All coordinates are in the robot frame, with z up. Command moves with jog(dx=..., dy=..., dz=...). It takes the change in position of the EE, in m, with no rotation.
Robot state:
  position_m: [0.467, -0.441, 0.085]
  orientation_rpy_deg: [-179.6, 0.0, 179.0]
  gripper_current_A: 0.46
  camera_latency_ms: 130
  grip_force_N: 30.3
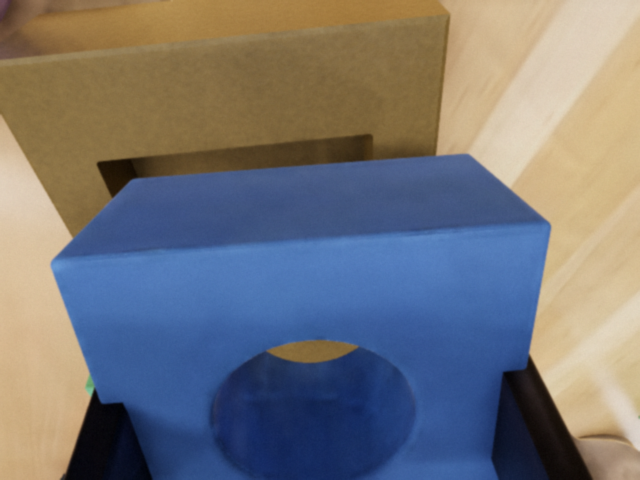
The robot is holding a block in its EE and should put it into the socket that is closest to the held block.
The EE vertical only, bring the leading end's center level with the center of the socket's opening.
jog(dx=0.000, dy=0.000, dz=-0.034)
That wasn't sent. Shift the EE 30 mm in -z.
jog(dx=0.000, dy=0.000, dz=-0.030)
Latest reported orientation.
[-179.6, 0.0, 179.0]
